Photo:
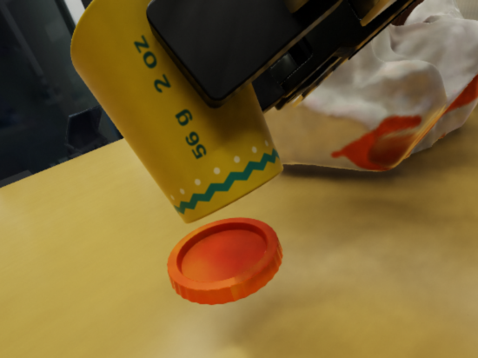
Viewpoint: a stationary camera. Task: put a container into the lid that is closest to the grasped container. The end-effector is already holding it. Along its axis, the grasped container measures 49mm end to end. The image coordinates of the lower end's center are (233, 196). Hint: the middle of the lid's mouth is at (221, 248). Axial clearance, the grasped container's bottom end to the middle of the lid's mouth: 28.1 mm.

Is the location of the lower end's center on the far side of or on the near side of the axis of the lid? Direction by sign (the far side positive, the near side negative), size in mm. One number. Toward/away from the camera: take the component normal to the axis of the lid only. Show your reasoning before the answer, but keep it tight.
Lower end at (233, 196), lid at (221, 248)
Gap along the axis ≈ 28.1 mm
Pushed straight in, it lands at (250, 263)
Its miss has a component of 23.1 px to the near side
Scale that way ≈ 1.52 px/mm
Offset = 23.1 / 1.52 = 15.2 mm
=> -15.2

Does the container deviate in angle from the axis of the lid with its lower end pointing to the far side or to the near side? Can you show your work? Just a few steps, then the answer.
If it were straight, the container would be seen about 65° from end-on
It's seen about 86° from end-on
Its top leans 86 - 65 = 21° to the far side, so its lower end points to the near side
=> Near side

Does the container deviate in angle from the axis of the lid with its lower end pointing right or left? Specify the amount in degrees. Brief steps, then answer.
Lower end at (233, 196)
30 mm back along its center line: (183, 103)
If it were straight, that would be at (205, 88)
The difference has a component of 24.9 px left
At about 3.75 px/mm, that's 24.9 / 3.75 = 6.6 mm
Its top leans asin(6.6 / 30) = 13° that way, so its lower end points right
=> Right, 13°

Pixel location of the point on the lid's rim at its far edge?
(215, 225)
